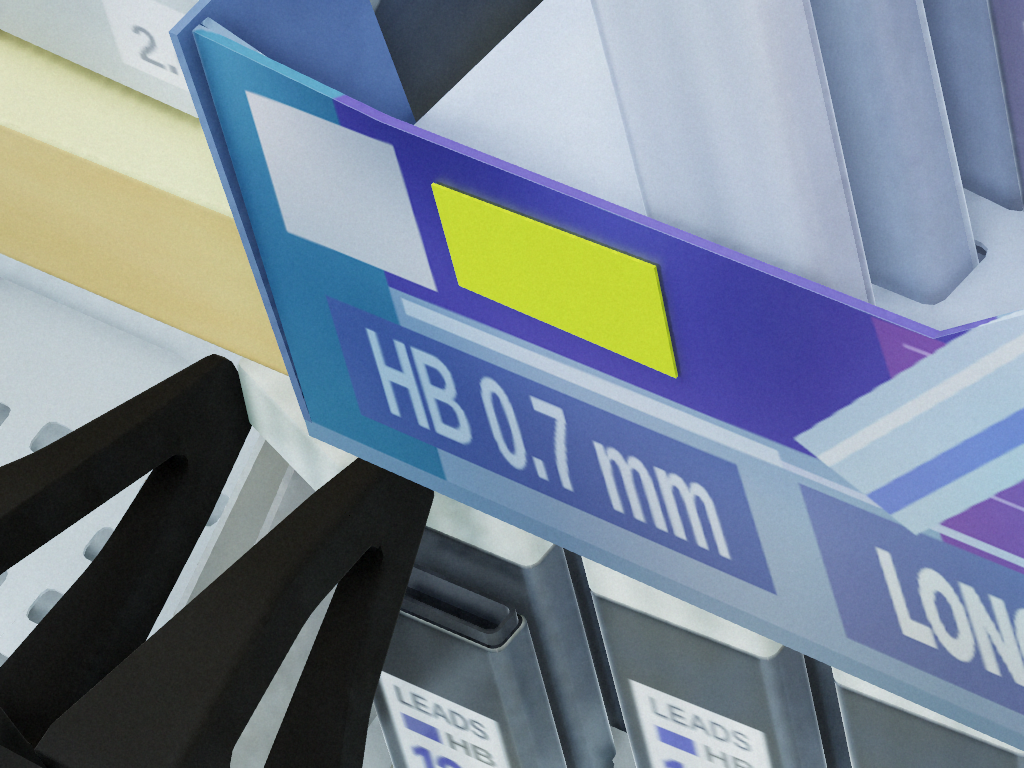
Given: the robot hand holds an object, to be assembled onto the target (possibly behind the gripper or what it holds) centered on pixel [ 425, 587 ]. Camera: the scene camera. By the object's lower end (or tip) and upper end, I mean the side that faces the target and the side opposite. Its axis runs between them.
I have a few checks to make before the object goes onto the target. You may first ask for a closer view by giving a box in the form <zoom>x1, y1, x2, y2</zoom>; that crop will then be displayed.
<zoom>40, 230, 560, 750</zoom>
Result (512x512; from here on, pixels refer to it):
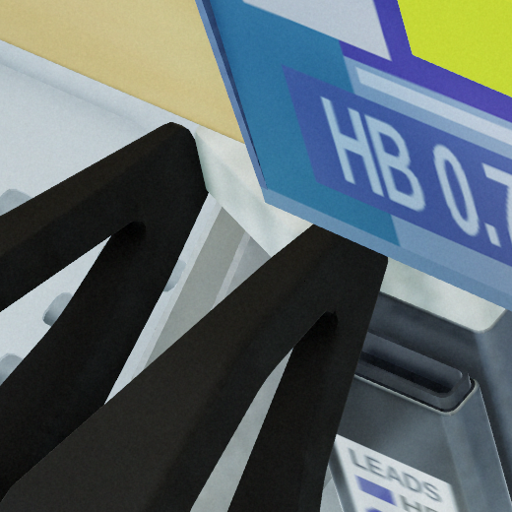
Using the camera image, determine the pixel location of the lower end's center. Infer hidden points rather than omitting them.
[278, 229]
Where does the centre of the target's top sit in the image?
[379, 352]
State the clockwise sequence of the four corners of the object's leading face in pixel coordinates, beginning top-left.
[202, 187], [248, 163], [357, 273], [309, 298]
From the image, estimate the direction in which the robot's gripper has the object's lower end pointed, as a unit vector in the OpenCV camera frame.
[0.12, 0.75, 0.65]
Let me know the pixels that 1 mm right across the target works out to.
6.7
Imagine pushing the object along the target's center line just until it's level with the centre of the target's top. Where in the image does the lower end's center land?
[305, 318]
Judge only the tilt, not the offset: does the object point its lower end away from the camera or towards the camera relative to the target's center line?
Towards
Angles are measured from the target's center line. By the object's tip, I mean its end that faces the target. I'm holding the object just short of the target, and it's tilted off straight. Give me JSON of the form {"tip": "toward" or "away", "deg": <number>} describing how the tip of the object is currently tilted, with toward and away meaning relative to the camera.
{"tip": "toward", "deg": 2}
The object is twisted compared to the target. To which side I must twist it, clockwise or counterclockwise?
Counterclockwise
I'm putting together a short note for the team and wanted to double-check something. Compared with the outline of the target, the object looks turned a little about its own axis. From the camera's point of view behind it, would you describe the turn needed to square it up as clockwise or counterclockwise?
Counterclockwise
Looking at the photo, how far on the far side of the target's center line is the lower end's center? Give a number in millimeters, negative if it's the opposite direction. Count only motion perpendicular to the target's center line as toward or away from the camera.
11.3
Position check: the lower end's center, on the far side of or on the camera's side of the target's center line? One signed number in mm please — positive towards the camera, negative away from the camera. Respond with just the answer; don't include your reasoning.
-11.3
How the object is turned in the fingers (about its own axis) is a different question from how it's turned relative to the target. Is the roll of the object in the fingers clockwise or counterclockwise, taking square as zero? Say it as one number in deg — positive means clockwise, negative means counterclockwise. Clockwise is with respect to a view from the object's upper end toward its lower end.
19
